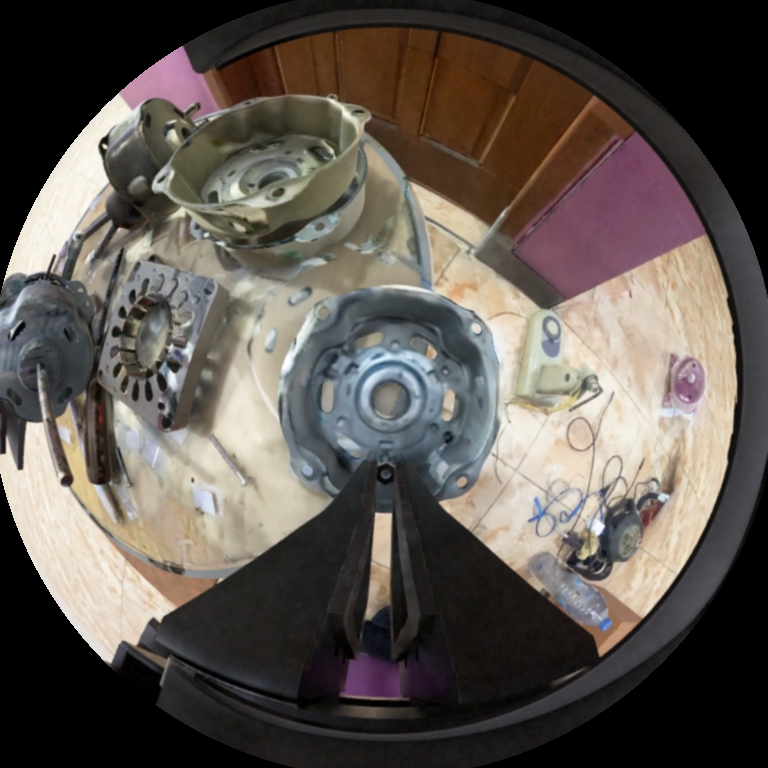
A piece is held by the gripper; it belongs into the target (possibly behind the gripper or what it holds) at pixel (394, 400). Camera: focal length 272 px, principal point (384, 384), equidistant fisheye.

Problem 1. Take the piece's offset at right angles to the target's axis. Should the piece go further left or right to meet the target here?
right
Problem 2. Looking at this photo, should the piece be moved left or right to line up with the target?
It should be moved right.
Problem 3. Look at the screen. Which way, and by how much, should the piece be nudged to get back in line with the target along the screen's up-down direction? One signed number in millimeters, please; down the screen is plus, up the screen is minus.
-26.4 mm
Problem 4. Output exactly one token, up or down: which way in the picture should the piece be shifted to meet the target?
up
